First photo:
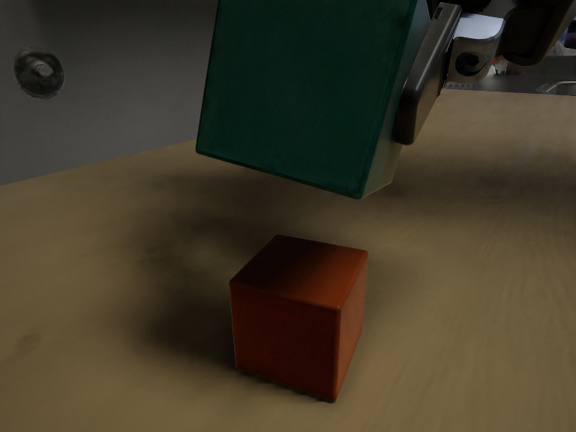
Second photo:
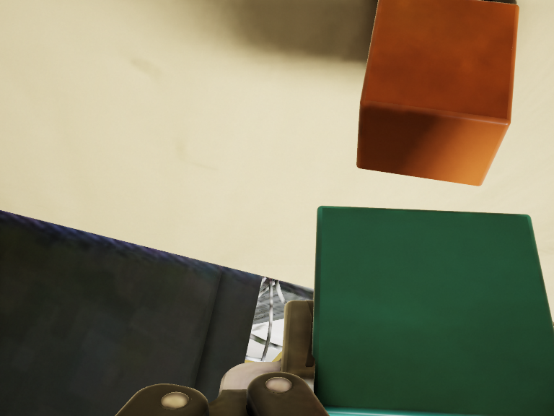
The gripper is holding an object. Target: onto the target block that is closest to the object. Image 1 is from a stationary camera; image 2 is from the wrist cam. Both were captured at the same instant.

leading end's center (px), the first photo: (302, 170)
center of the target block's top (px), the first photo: (302, 264)
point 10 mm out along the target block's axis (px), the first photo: (302, 239)
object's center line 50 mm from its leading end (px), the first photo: (340, 2)
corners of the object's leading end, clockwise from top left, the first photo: (192, 153), (268, 151), (392, 184), (359, 201)
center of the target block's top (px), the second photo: (425, 149)
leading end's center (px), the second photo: (409, 261)
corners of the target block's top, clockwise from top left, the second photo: (358, 103), (513, 124), (481, 188), (354, 169)
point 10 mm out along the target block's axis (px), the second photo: (420, 180)
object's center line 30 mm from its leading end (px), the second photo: (415, 368)
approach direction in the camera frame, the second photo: [0.20, -0.91, 0.37]
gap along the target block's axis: 34.5 mm
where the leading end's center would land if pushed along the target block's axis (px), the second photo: (425, 148)
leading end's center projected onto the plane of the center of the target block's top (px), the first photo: (303, 263)
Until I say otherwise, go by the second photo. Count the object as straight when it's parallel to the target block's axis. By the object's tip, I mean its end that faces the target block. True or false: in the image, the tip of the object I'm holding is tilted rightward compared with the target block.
False
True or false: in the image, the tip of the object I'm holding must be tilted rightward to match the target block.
True
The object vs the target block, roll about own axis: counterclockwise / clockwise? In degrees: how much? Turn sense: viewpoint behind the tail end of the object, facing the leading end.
clockwise, 1°
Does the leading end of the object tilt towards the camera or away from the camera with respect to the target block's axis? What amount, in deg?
away, 13°
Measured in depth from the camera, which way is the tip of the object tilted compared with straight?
Away from the camera
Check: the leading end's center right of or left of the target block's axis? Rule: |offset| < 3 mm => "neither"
neither
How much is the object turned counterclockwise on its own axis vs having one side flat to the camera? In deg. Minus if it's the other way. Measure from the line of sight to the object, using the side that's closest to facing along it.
-10
